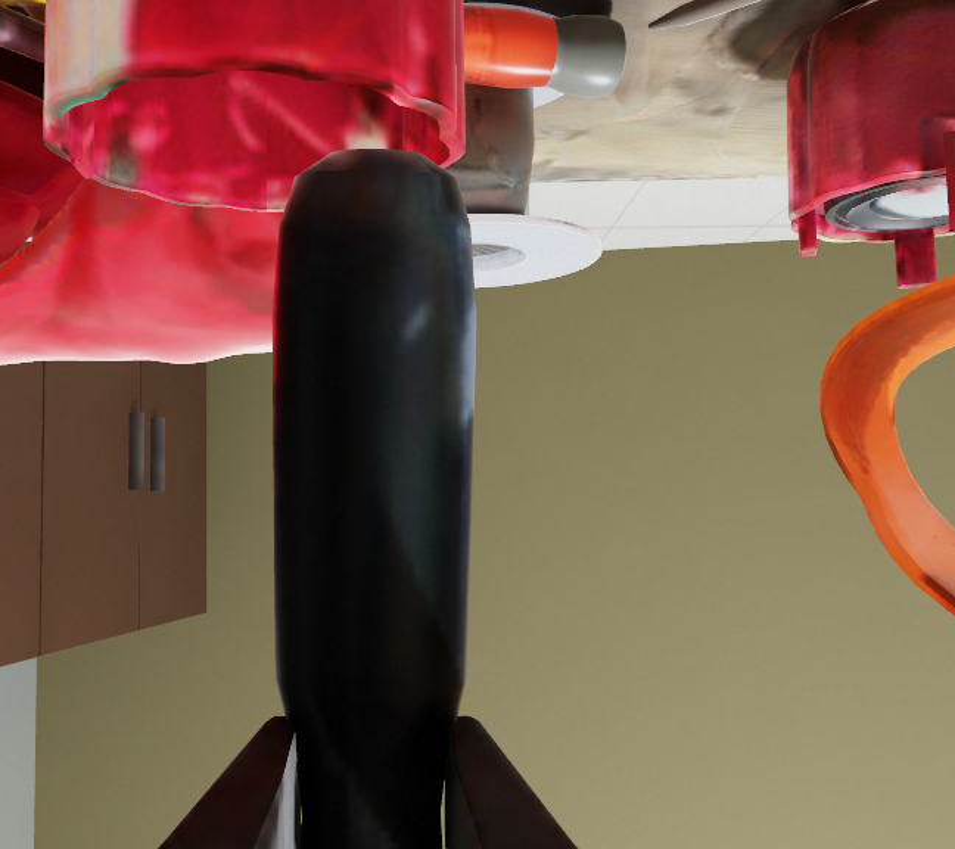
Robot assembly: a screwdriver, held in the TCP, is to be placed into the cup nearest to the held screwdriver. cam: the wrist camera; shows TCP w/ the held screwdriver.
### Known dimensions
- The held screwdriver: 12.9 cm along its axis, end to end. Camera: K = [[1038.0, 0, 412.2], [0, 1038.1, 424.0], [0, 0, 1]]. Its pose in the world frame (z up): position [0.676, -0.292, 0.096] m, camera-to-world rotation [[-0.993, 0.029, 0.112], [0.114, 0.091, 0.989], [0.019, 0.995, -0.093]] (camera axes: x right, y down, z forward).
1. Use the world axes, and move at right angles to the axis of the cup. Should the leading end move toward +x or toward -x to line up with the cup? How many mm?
+x, 17.3 mm
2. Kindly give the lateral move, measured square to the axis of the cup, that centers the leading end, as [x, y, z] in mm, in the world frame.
[17.3, 20.4, 0.0]
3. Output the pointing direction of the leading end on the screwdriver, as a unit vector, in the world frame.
[-0.05, -0.21, -0.98]
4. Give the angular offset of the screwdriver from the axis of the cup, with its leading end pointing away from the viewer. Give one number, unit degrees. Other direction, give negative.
-12
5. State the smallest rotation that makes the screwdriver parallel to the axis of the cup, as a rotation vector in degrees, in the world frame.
[12, -3, 0]
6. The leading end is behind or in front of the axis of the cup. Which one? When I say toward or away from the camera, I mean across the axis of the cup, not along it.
In front
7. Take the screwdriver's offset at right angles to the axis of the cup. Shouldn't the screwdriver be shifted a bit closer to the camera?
No
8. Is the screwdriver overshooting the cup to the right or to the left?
right
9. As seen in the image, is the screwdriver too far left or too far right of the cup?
Too far right
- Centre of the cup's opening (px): (260, 151)
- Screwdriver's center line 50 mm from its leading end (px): (373, 636)
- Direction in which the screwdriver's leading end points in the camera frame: [0.01, -0.99, -0.12]
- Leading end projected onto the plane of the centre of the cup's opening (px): (375, 71)
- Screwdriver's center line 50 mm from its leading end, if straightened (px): (384, 661)
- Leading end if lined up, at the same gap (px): (260, 221)
